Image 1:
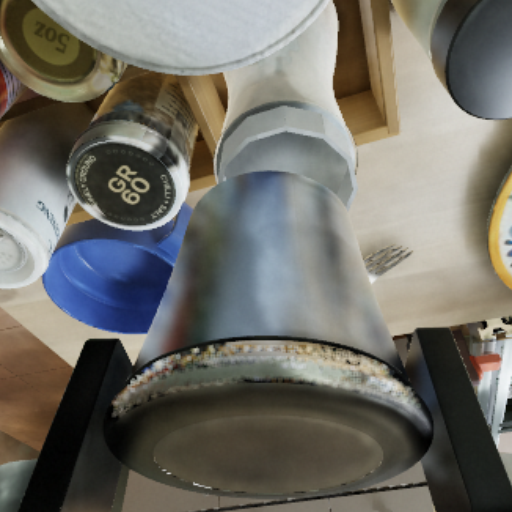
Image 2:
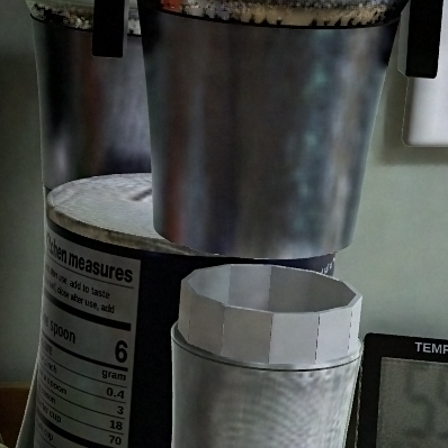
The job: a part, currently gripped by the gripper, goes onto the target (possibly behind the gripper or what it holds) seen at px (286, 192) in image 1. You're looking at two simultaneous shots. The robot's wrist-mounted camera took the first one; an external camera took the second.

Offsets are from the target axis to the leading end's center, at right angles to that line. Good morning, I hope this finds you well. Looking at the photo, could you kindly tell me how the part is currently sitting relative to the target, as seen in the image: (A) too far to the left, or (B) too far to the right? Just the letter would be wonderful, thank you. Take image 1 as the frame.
A

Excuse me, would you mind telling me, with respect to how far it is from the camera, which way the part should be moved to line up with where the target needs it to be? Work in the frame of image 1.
Nearer the camera

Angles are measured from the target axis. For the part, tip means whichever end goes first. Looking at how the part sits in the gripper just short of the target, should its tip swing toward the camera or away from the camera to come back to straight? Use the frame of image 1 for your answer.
Its tip should swing 2° away from the camera.

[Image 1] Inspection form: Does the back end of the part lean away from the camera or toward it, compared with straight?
The back end leans 2° away from the camera.
